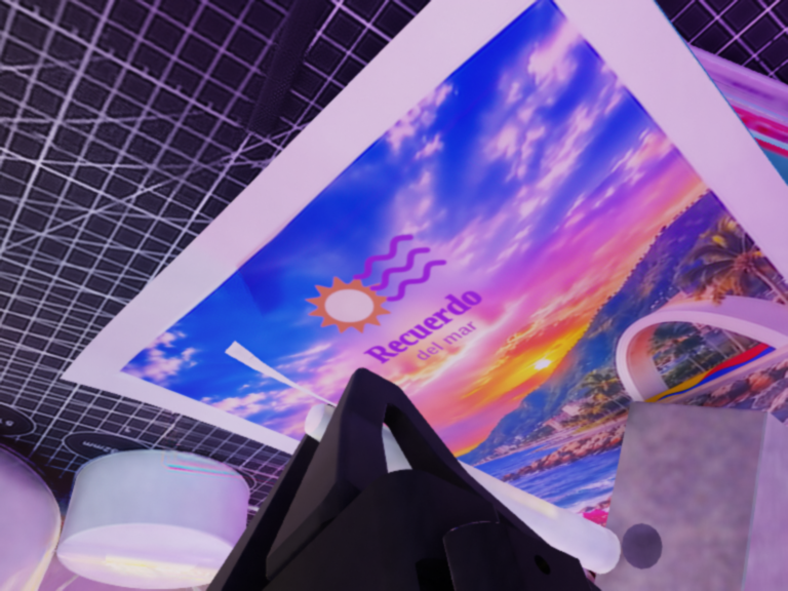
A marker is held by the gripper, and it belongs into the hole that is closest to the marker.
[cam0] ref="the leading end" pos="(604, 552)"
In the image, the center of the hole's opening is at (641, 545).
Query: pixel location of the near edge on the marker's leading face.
(621, 559)
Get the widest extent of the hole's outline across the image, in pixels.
46 px
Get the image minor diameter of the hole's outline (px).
40 px
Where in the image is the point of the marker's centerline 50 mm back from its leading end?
(493, 502)
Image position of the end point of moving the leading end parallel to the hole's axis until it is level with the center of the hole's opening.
(640, 566)
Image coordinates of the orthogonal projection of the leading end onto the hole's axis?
(606, 530)
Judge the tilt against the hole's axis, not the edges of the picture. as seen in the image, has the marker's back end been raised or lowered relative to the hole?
it's been raised.
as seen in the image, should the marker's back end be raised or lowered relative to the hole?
it should be lowered.
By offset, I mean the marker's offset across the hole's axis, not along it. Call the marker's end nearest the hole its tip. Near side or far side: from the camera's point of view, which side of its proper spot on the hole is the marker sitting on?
Near side
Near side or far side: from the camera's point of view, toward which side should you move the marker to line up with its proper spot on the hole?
Far side
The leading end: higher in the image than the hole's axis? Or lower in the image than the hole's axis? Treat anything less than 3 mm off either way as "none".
lower
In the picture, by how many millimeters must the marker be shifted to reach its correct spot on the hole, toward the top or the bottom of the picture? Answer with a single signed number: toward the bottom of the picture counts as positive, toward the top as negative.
-6.4 mm
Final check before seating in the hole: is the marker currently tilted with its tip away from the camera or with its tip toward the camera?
It is tilted with its tip 7° toward the camera.
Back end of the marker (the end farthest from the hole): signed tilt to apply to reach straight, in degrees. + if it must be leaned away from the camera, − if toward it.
-7°
